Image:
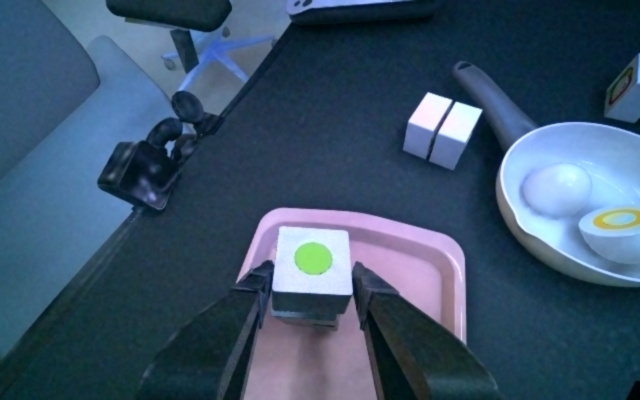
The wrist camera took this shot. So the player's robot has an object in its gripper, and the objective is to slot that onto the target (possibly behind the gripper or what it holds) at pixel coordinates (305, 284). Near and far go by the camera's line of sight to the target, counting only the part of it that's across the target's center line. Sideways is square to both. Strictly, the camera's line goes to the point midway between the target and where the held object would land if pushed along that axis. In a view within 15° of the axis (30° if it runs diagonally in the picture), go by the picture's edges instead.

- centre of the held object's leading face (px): [309, 279]
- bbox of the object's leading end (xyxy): [271, 248, 345, 315]
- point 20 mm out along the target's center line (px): [299, 274]
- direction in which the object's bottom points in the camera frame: [-0.11, 0.69, 0.72]
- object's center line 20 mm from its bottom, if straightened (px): [303, 268]
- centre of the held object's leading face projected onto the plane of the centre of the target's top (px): [313, 285]

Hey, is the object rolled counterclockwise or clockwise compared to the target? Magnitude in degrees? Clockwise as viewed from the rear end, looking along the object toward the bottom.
counterclockwise, 5°

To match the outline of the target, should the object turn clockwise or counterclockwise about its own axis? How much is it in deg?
clockwise, 5°

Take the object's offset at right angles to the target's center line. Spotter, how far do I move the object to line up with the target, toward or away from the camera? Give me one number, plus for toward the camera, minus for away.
-2.7 mm

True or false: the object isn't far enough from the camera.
True

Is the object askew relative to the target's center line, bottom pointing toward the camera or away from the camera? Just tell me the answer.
toward

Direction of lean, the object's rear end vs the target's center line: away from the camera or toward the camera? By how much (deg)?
away, 5°

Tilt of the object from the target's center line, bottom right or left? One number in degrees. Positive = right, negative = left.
-18

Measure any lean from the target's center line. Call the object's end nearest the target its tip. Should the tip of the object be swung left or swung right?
It should be swung right.

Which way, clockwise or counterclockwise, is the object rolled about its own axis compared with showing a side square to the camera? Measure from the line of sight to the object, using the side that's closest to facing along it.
counterclockwise

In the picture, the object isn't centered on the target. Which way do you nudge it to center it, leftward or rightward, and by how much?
Leftward, 3.2 mm

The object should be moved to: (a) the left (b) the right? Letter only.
a
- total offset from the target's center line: 4.2 mm
